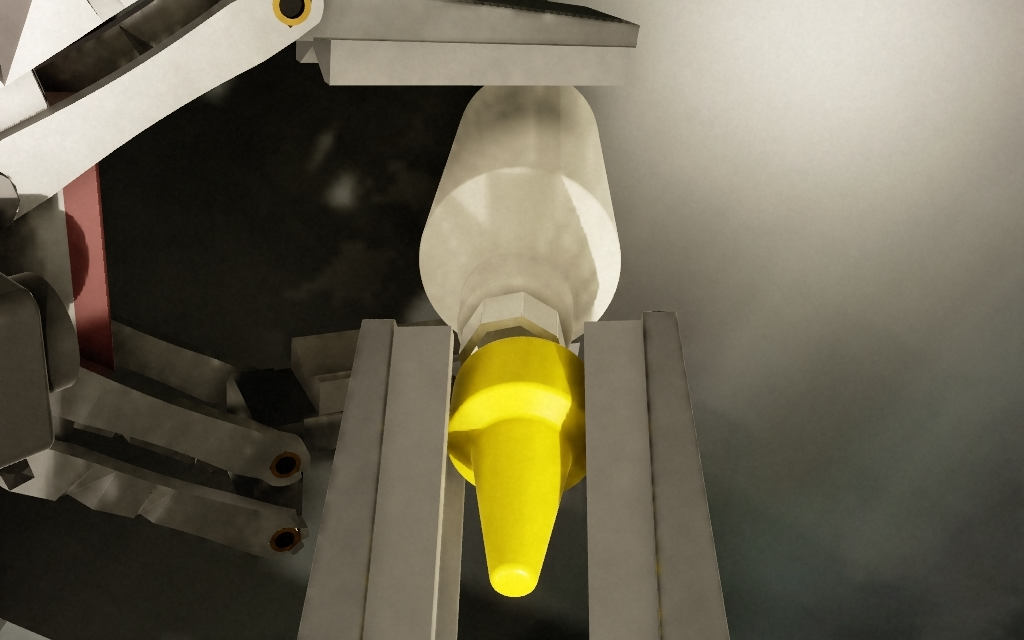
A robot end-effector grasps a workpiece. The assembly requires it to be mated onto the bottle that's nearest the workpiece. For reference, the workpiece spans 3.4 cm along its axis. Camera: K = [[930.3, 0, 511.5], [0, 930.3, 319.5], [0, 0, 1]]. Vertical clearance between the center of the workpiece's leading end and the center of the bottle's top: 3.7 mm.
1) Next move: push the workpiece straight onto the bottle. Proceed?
No. Tilt the workpiece's back end 7° toward the camera, pivoting on its leading end. Move the workpiece 2 mm left and 2 mm toward the camera. Then slide it straight on.
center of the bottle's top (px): (512,364)
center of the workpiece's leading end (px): (525,392)
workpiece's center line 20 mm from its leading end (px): (518,493)
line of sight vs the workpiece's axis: 38°
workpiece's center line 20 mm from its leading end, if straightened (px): (521,478)
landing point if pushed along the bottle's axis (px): (525,379)
